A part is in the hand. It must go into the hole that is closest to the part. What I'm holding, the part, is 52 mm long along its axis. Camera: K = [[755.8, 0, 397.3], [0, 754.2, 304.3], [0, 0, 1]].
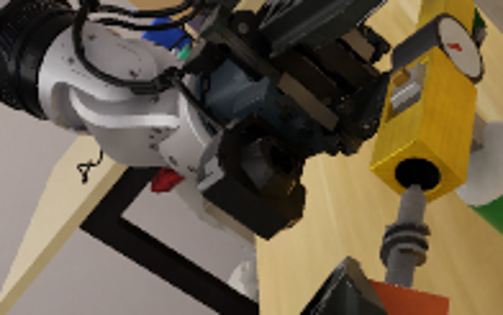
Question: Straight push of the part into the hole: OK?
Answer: Yes. It's lined up and straight, so push it straight in.
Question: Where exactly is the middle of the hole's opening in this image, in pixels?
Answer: (417, 176)
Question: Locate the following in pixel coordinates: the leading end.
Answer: (416, 187)
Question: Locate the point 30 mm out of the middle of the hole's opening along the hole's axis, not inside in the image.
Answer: (402, 258)
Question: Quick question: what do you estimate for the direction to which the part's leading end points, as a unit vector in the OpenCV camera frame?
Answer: [0.15, -0.81, 0.57]
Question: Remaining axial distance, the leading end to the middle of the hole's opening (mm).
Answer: 6 mm
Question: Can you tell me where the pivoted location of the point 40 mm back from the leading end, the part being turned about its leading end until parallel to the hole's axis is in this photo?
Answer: (395, 305)
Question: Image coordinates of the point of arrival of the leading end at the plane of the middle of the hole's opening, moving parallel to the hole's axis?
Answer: (418, 171)
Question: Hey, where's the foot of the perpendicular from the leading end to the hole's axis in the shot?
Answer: (414, 191)
